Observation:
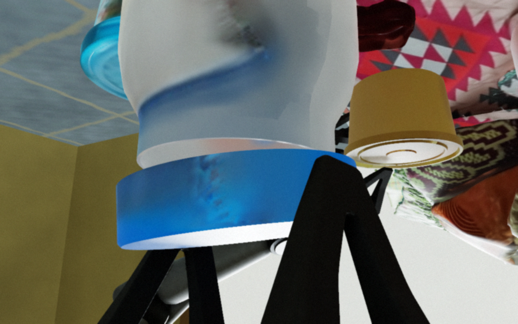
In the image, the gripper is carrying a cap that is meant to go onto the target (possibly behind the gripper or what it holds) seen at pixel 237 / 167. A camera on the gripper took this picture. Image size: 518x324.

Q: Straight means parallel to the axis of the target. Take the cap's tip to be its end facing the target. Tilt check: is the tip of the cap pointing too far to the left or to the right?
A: left

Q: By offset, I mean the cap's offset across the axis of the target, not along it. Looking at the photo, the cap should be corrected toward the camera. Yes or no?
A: No

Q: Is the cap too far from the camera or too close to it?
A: Too close to the camera, by 12.1 mm.

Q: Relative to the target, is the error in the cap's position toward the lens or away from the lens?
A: Toward the lens
